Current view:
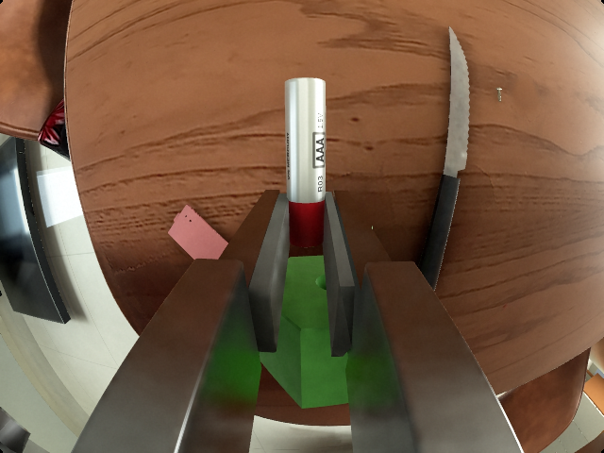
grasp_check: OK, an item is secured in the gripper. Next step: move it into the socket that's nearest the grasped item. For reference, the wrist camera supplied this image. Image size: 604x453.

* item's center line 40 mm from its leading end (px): [305, 97]

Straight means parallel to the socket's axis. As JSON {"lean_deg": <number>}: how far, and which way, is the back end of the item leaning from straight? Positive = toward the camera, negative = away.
{"lean_deg": 5}

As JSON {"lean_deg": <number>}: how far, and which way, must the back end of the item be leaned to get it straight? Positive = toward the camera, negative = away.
{"lean_deg": -5}
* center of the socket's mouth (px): [335, 281]

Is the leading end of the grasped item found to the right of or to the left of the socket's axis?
left

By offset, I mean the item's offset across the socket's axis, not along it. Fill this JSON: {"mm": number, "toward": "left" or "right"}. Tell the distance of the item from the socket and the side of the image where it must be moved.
{"mm": 9.2, "toward": "right"}
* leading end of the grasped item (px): [306, 243]
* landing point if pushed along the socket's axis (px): [306, 292]
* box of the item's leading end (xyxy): [288, 237, 323, 251]
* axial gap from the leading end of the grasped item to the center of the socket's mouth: 15.9 mm
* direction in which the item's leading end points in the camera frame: [0.01, 0.94, 0.35]

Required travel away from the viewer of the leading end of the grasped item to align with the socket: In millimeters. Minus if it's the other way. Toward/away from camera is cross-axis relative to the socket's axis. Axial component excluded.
7.5
